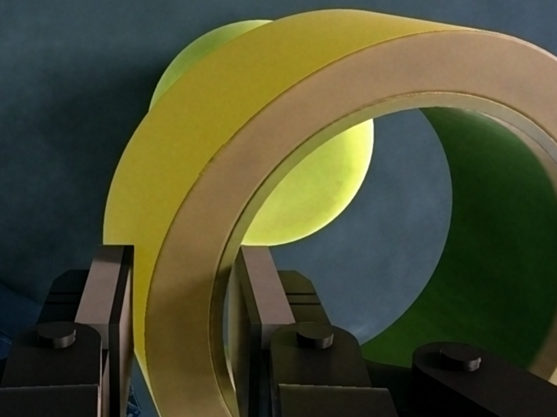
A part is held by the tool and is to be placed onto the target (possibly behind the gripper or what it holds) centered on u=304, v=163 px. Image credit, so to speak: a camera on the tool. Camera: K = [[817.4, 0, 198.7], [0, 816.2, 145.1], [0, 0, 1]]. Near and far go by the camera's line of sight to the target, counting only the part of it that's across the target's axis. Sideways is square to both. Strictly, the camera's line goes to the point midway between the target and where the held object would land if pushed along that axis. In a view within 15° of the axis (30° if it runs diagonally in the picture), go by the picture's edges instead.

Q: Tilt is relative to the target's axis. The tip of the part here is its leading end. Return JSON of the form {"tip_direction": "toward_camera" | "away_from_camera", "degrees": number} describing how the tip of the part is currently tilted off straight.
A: {"tip_direction": "away_from_camera", "degrees": 3}
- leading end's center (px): (314, 219)
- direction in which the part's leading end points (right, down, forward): [-0.25, -0.23, 0.94]
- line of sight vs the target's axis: 29°
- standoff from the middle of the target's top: 9.9 mm
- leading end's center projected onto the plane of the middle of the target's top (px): (298, 206)
